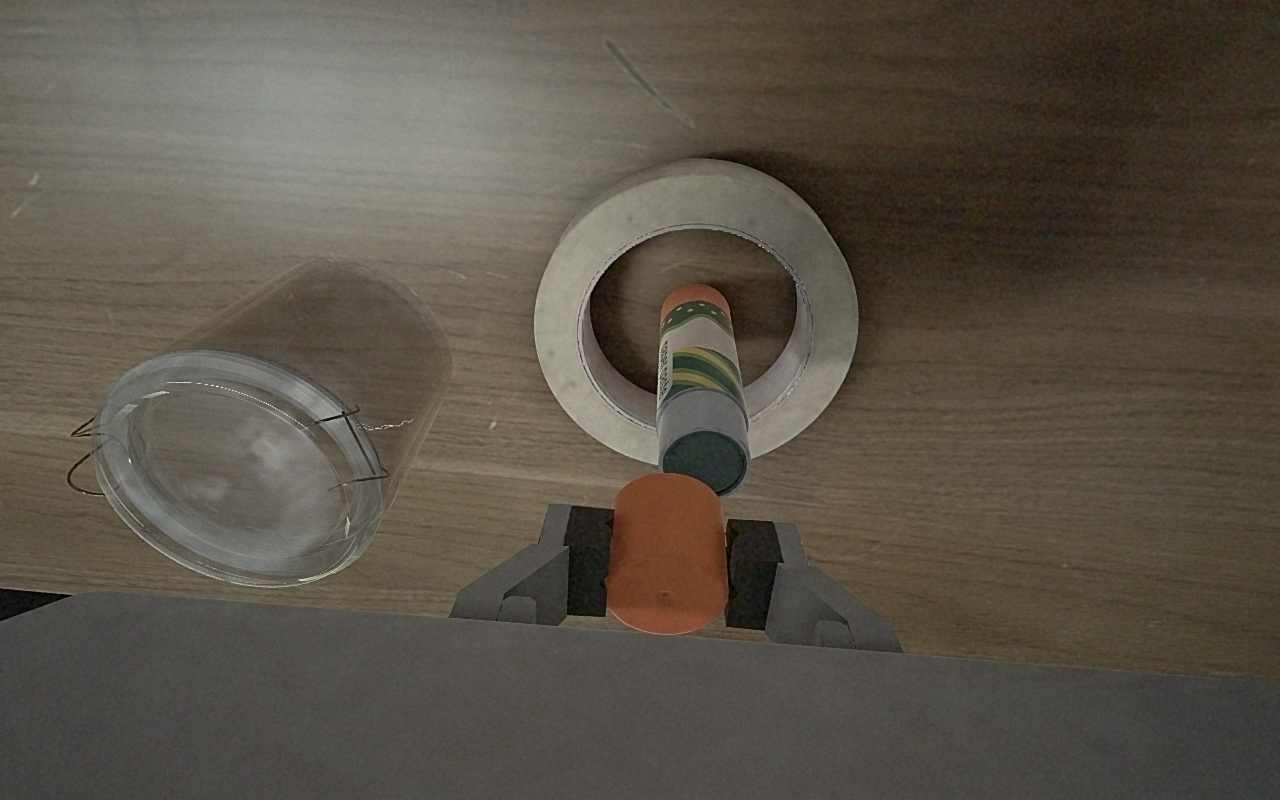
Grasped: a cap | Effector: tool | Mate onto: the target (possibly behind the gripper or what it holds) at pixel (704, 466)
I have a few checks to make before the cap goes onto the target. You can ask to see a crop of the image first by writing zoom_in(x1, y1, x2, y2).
zoom_in(520, 400, 790, 670)
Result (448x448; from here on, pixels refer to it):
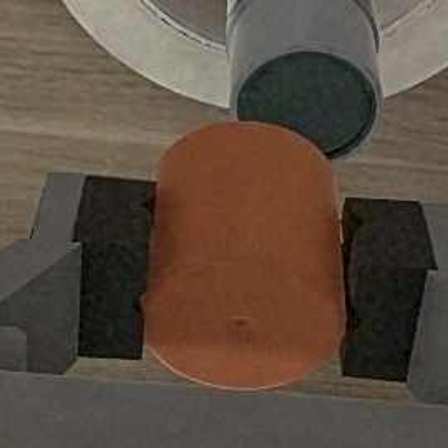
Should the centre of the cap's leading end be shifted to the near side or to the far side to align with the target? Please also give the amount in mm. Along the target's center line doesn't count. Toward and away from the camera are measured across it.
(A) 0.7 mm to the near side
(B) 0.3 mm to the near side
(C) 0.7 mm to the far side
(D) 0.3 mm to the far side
C
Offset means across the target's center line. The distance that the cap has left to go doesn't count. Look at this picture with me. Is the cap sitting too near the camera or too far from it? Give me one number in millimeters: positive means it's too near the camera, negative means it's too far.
+0.7 mm
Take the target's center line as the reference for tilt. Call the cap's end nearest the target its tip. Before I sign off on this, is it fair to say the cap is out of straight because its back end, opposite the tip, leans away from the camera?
Yes
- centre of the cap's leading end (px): (243, 190)
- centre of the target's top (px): (306, 109)
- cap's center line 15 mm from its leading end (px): (242, 271)
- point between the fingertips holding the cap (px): (246, 223)
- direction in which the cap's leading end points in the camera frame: [0.05, -0.58, 0.81]
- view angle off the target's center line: 37°
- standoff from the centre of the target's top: 20.0 mm
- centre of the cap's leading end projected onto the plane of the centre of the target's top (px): (245, 107)
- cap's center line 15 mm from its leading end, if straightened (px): (242, 265)
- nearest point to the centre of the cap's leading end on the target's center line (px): (311, 193)
